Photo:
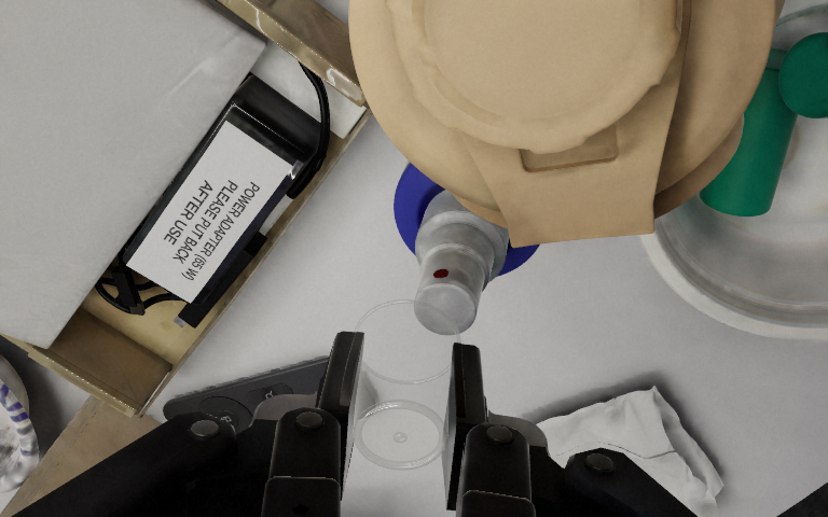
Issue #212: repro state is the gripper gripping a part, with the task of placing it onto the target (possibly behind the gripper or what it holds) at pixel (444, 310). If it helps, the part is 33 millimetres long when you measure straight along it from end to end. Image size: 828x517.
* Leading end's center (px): [406, 342]
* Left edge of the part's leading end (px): [353, 332]
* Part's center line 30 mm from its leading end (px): [400, 428]
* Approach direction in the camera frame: [0.18, -0.53, 0.83]
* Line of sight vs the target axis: 37°
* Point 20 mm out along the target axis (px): [432, 357]
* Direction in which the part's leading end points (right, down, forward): [0.04, -0.55, 0.83]
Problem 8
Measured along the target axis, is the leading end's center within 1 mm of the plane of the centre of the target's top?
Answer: No
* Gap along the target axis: 18 mm
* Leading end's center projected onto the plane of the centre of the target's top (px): [419, 300]
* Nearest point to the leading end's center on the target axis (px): [433, 353]
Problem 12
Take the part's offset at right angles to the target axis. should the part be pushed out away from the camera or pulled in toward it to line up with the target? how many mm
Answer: pushed out away from the camera, 1 mm
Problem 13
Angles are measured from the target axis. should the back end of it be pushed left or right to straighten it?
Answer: left
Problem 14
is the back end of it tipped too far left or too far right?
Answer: right
